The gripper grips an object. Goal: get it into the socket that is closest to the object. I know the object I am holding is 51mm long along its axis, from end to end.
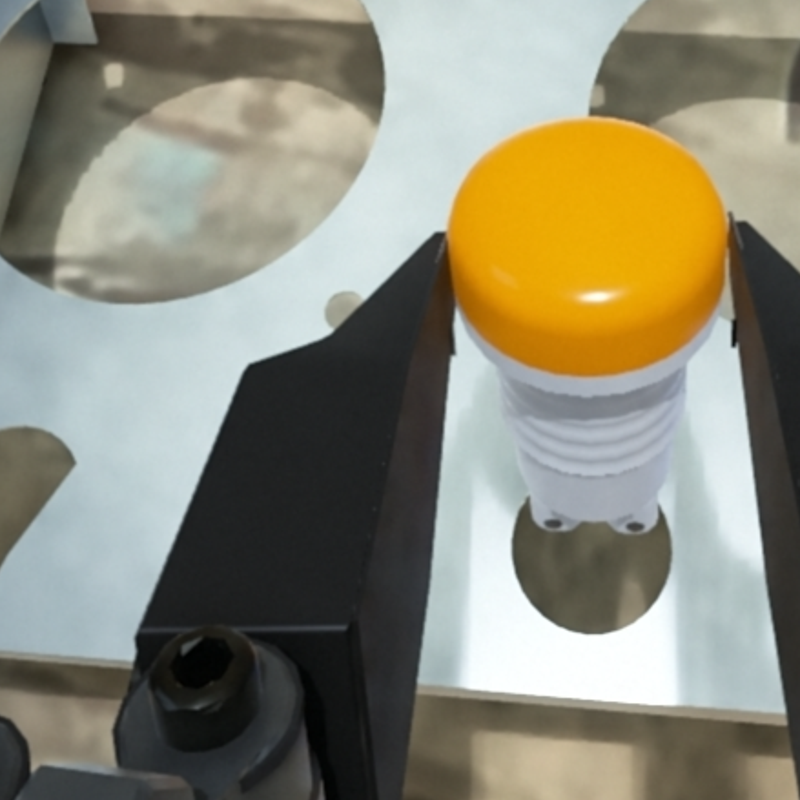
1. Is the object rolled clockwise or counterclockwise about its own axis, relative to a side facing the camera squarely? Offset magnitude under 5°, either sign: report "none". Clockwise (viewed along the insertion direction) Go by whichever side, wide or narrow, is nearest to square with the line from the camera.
none
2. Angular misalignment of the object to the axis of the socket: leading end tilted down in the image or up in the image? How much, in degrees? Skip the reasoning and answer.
17° down
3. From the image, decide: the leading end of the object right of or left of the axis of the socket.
right
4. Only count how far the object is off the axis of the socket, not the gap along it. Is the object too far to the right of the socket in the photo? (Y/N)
Y
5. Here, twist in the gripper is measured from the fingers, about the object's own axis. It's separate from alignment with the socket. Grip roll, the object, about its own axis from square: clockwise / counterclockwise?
clockwise
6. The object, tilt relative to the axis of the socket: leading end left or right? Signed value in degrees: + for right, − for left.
0
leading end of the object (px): (595, 492)
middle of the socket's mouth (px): (591, 546)
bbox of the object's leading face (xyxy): [534, 447, 655, 540]
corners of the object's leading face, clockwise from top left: (540, 447), (654, 450), (655, 540), (534, 536)
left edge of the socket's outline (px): (510, 547)
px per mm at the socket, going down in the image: 8.1
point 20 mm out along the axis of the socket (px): (590, 507)
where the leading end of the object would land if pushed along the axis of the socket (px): (596, 544)
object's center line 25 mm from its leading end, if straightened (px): (594, 426)
